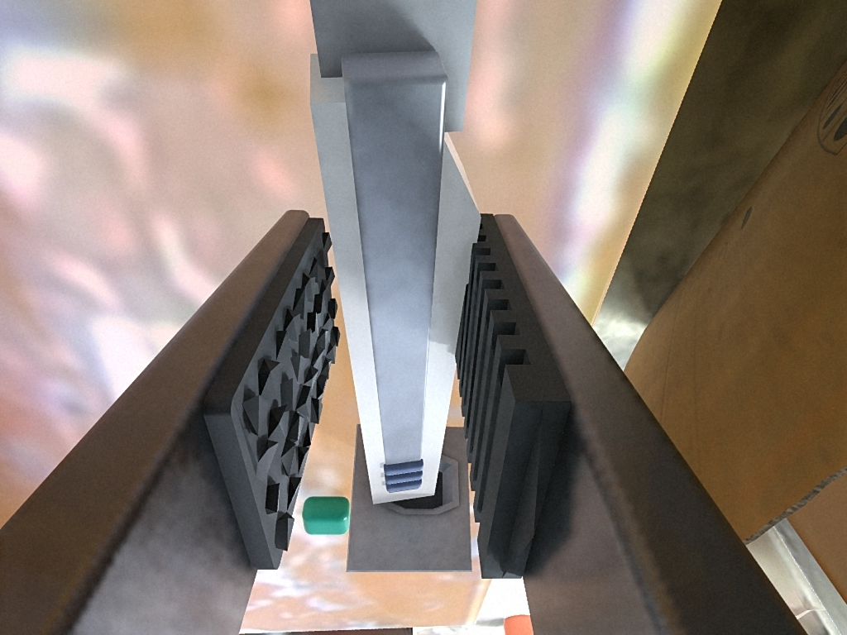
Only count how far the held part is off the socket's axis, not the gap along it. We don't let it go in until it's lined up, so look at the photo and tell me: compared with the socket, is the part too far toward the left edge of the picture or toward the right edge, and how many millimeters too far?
Toward the left edge, 6.2 mm
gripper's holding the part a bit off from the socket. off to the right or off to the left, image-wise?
to the left
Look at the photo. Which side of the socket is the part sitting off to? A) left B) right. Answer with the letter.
A
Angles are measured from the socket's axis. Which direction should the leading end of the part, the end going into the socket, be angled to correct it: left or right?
left
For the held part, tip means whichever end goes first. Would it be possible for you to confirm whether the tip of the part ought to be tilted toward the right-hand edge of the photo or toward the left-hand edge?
It ought to be tilted toward the left-hand edge.
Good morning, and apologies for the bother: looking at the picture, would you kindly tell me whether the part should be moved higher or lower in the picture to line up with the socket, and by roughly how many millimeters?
Higher, by 0.7 mm
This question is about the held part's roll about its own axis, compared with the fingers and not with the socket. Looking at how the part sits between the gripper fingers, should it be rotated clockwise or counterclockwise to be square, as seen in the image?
Clockwise
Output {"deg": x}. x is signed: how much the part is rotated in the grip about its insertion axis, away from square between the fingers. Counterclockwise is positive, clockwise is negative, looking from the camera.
{"deg": 8}
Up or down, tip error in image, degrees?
Down 12°
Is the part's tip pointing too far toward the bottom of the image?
Yes
